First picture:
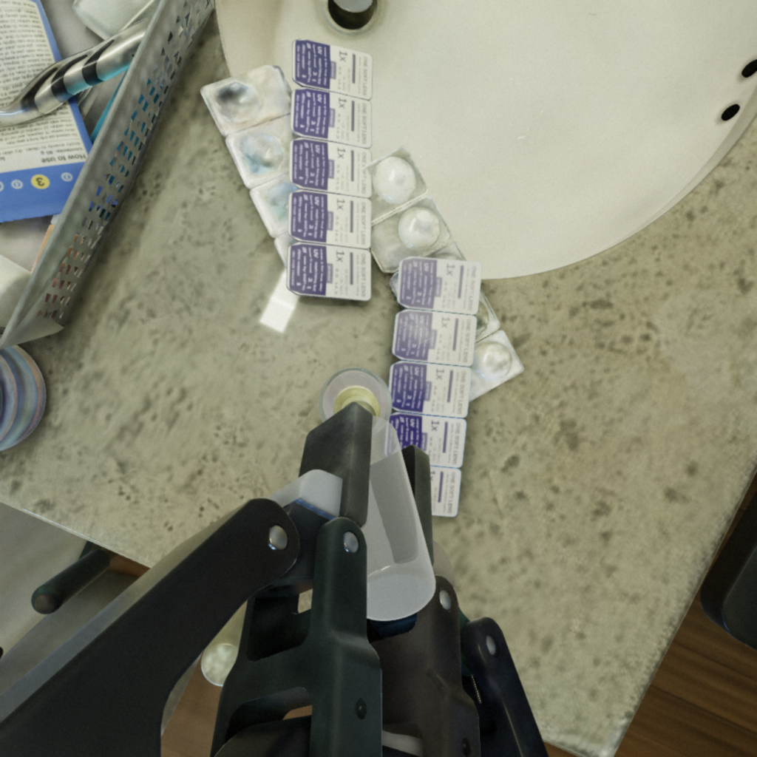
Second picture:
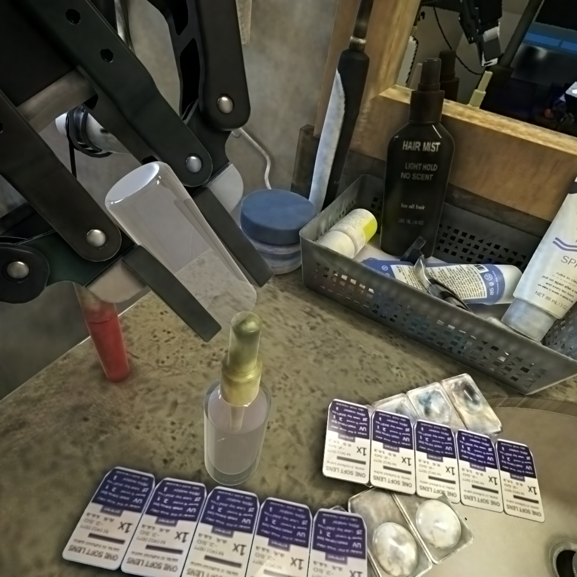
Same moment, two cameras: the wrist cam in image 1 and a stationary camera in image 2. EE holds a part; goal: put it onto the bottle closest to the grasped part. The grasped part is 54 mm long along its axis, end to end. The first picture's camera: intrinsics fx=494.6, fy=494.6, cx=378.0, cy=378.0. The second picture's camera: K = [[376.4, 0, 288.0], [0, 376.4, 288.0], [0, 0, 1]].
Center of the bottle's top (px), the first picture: (358, 418)
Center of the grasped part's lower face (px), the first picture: (363, 442)
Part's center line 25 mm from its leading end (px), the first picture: (374, 501)
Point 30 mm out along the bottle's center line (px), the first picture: (360, 432)
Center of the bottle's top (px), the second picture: (246, 321)
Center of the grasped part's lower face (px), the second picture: (230, 305)
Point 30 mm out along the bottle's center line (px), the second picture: (252, 261)
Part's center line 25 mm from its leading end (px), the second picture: (192, 257)
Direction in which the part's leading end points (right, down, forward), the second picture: [0.38, 0.64, 0.67]
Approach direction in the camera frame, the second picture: [-0.13, 0.72, 0.68]
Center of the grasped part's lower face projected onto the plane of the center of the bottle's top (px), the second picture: (229, 322)
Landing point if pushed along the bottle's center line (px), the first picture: (363, 437)

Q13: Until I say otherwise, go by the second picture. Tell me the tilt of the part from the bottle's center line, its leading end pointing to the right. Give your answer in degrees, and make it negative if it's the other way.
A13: +30

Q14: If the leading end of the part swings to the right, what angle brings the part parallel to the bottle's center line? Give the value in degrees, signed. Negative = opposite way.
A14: -30

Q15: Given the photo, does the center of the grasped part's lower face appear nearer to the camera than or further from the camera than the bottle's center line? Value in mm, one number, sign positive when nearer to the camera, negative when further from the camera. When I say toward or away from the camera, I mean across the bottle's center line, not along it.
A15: +0.8

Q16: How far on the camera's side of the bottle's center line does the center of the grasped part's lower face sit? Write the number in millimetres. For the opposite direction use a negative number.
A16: +0.8

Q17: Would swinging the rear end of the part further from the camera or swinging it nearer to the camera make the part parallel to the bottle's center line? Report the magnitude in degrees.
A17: 1° further
